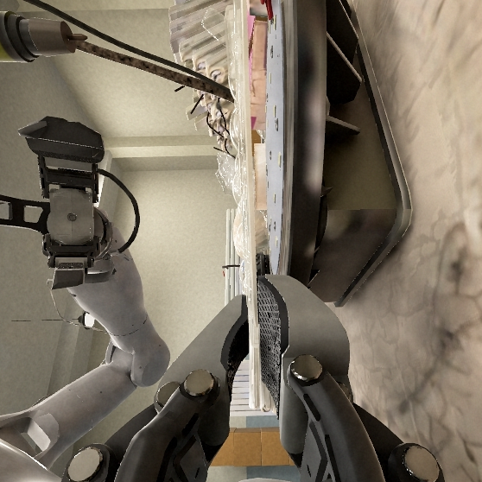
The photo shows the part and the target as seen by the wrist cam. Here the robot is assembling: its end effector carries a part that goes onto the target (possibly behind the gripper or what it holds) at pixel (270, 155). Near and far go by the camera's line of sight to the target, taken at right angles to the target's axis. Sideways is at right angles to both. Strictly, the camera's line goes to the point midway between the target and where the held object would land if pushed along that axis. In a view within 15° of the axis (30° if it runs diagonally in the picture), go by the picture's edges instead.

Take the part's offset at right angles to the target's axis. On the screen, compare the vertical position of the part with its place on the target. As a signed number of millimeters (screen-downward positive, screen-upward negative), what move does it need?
-15.8 mm
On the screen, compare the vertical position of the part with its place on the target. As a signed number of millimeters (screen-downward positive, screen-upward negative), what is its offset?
+15.8 mm
